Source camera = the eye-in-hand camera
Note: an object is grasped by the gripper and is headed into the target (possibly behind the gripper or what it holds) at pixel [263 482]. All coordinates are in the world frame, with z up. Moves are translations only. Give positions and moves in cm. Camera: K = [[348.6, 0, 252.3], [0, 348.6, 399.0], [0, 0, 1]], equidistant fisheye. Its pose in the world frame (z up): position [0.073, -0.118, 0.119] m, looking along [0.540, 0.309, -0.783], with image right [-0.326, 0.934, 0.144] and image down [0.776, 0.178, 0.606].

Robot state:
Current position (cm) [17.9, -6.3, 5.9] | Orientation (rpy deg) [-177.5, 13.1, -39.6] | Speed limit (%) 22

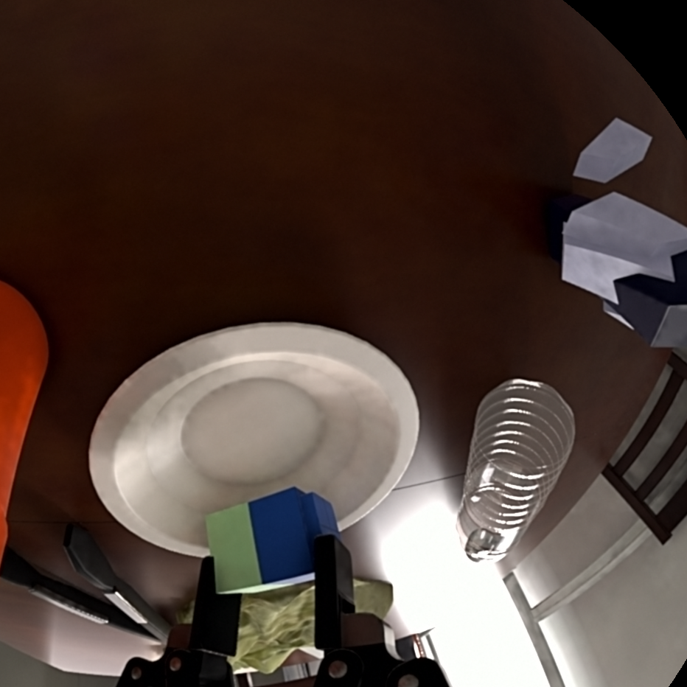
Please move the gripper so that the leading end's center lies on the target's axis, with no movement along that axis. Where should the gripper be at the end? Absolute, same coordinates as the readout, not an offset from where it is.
[17.2, -6.5, 5.9]
